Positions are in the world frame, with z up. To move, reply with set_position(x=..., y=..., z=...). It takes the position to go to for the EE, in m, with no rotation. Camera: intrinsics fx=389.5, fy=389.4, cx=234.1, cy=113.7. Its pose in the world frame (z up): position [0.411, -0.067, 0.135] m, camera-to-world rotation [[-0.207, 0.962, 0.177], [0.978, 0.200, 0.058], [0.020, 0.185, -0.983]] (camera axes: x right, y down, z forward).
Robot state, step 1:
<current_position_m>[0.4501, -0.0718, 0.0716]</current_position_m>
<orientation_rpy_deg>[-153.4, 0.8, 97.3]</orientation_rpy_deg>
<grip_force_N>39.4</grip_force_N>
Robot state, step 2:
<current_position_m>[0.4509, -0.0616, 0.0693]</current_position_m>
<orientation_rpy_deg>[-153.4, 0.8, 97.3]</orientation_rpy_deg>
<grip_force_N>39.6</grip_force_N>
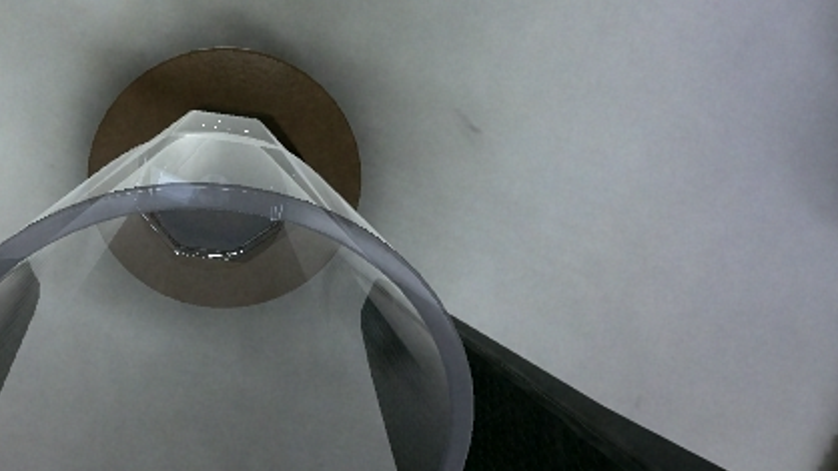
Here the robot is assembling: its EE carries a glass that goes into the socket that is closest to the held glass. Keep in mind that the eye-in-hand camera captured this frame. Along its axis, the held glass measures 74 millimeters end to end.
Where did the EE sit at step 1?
[0.4501, -0.0718, 0.0716]

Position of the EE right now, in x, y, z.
[0.4509, -0.0616, 0.0693]

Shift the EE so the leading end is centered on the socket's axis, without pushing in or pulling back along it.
set_position(x=0.4510, y=-0.0582, z=0.0693)
